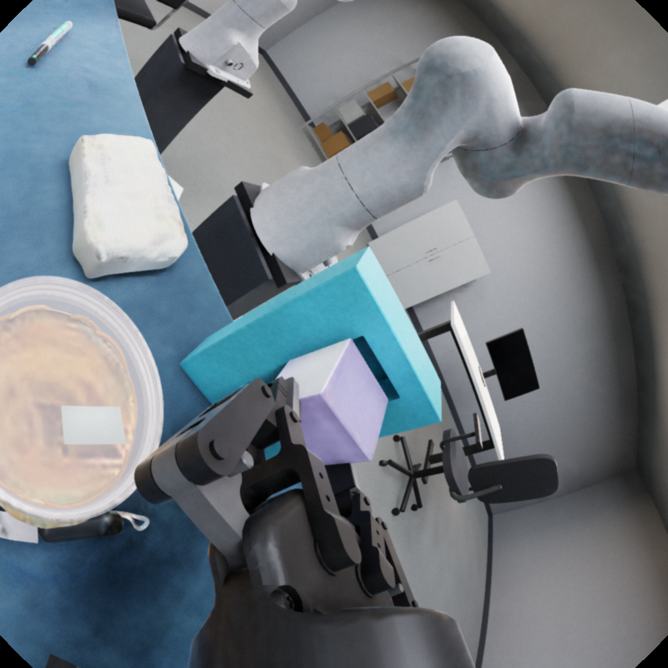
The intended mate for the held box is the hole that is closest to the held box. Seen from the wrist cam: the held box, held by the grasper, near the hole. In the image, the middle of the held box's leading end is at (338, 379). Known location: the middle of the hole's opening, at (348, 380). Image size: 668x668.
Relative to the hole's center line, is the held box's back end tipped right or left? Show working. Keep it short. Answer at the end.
Leading end at (338, 379)
50 mm back along its center line: (310, 436)
If it were straight, that would be at (315, 435)
The difference has a component of 4.6 px left
At about 1.86 px/mm, that's 4.6 / 1.86 = 2.5 mm
Its back end leans asin(2.5 / 50) = 3° that way, so its leading end points right
=> Left

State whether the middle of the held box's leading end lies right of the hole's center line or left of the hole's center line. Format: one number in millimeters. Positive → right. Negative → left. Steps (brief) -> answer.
Leading end at (338, 379), hole at (348, 380)
Gap along the axis ≈ 2.4 mm
Pushed straight in, it lands at (339, 377)
Its miss has a component of 9.9 px left
Scale that way ≈ 1.52 px/mm
Offset = 9.9 / 1.52 = 6.5 mm
=> -6.5

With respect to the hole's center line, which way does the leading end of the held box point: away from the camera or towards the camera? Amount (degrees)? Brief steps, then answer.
Leading end at (338, 379)
50 mm back along its center line: (310, 436)
If it were straight, that would be at (315, 435)
The difference has a component of 2.6 px away from the camera
At about 1.12 px/mm, that's 2.6 / 1.12 = 2.3 mm
Its back end leans asin(2.3 / 50) = 3° that way, so its leading end points towards the camera
=> 3° towards

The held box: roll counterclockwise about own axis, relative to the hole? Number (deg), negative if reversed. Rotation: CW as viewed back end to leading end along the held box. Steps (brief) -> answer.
Across its leading end, its midline runs from (317, 349) to (356, 406)
Matched to the hole, that would run from (317, 349) to (356, 406)
So it's rolled about 0°
=> 0
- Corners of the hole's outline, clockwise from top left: (297, 361), (363, 335), (400, 397), (336, 415)
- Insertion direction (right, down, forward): [0.25, -0.49, 0.83]
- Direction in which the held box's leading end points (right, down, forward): [0.31, -0.51, 0.80]
